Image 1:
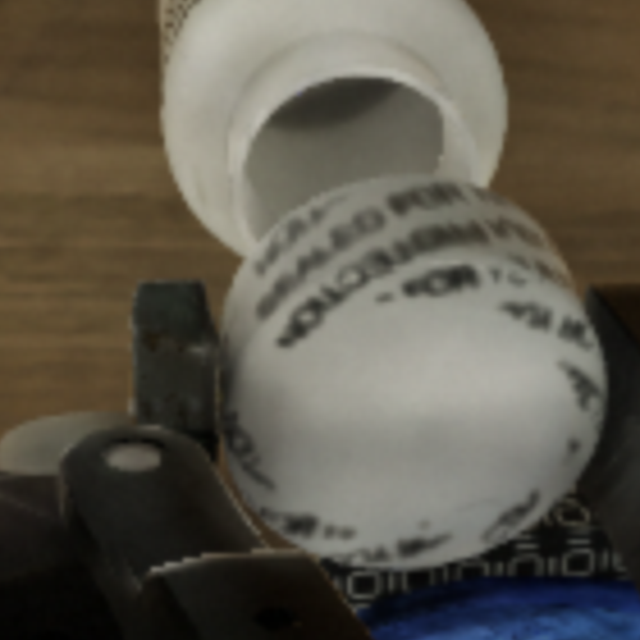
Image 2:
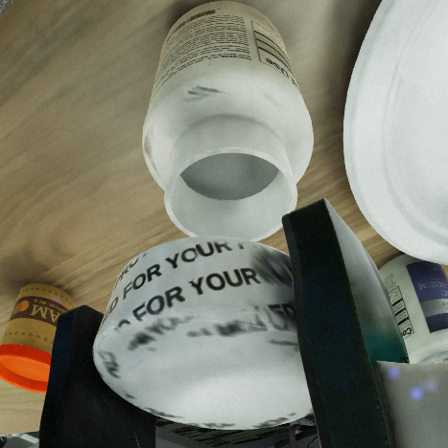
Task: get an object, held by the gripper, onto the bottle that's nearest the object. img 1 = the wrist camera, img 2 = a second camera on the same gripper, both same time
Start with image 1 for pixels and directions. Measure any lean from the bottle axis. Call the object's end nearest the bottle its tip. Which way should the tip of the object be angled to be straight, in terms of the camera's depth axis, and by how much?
Away from the camera, 7°
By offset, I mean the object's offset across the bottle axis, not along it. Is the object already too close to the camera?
No
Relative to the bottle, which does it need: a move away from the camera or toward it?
toward
